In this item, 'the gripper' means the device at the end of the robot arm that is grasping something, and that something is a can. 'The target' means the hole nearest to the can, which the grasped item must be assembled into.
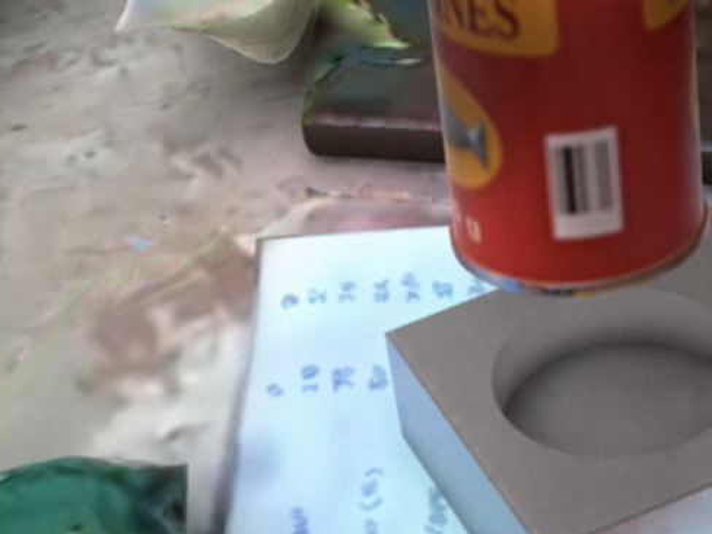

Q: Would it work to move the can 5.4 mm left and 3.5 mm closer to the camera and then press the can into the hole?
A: No. That move goes the wrong way. Tilt the can's top 8 degrees closer to the camera, pivoting on its lower end. Move the can 5.4 mm right and 3.5 mm closer to the camera. Then guide it straight in.

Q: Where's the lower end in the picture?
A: [578, 229]

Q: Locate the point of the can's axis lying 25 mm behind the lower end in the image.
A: [569, 127]

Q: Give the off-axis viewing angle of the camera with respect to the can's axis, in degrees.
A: 59

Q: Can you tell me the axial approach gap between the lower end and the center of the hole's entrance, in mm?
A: 37.9

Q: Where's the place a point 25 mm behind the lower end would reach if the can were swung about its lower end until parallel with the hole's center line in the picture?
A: [568, 136]
